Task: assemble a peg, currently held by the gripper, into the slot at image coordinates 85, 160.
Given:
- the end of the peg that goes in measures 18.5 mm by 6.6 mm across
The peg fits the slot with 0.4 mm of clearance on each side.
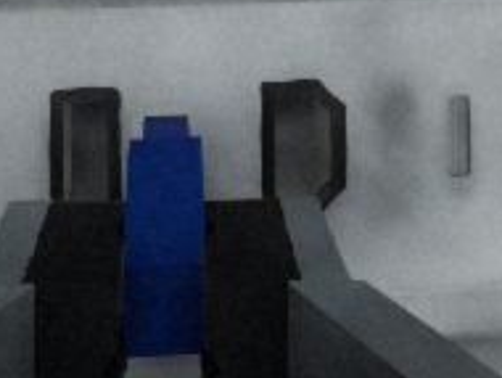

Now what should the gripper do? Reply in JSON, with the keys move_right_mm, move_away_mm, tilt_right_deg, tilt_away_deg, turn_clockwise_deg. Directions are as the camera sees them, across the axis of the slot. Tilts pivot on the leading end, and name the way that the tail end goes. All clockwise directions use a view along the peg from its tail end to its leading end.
{"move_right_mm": -13.0, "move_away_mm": 4.2, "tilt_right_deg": 2, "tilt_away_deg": -1, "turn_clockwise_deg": 0}

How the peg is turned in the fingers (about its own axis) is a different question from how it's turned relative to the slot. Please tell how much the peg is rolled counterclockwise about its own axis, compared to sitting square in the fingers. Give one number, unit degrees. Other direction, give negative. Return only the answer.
2
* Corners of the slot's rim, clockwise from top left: (62, 102), (107, 100), (108, 218), (63, 220)
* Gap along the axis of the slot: 13.1 mm
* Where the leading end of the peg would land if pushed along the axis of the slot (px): (164, 137)
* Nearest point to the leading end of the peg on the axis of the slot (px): (76, 203)
